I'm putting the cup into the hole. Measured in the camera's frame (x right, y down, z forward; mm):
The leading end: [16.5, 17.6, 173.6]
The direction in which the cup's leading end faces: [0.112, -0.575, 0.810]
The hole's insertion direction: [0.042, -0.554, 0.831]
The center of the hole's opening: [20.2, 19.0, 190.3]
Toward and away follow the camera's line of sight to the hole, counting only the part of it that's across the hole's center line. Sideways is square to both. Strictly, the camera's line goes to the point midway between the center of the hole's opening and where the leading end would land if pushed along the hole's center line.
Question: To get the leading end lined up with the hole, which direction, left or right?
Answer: right

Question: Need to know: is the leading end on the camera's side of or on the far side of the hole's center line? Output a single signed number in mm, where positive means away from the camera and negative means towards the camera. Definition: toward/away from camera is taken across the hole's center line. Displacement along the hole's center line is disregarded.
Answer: -10.7

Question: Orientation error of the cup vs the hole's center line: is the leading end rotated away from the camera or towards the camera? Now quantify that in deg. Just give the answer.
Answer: towards, 1°

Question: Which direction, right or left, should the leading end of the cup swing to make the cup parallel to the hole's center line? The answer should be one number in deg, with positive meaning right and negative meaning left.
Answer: -4
